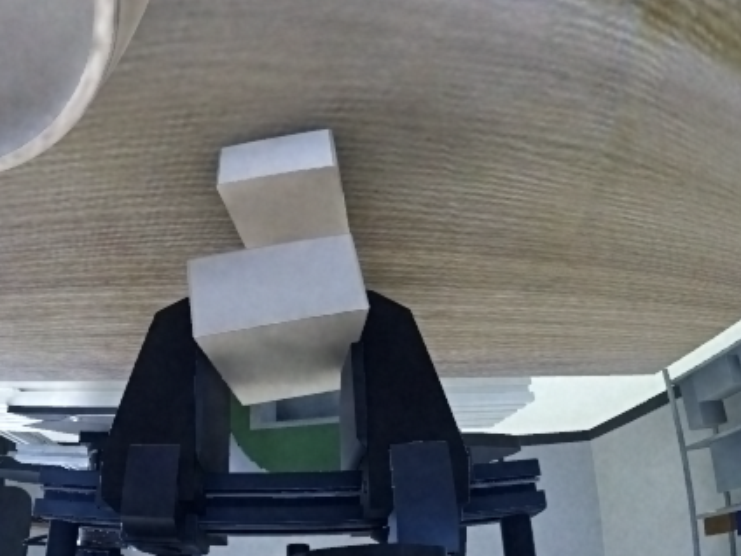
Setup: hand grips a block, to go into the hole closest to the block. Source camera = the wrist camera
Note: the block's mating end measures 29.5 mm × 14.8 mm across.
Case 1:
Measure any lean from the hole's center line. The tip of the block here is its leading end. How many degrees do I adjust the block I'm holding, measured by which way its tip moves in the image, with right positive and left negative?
10.9°
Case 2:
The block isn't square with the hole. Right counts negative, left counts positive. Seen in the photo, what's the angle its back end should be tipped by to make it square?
10.9°
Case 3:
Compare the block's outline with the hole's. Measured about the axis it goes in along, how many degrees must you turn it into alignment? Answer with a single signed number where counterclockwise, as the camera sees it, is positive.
-6.9 degrees
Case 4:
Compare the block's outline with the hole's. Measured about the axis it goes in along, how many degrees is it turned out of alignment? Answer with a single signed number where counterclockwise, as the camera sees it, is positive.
+6.9 degrees
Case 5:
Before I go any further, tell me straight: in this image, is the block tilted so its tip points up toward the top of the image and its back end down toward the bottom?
Yes
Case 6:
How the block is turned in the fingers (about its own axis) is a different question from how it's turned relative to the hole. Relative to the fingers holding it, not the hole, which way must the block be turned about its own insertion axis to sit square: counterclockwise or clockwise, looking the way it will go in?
Clockwise
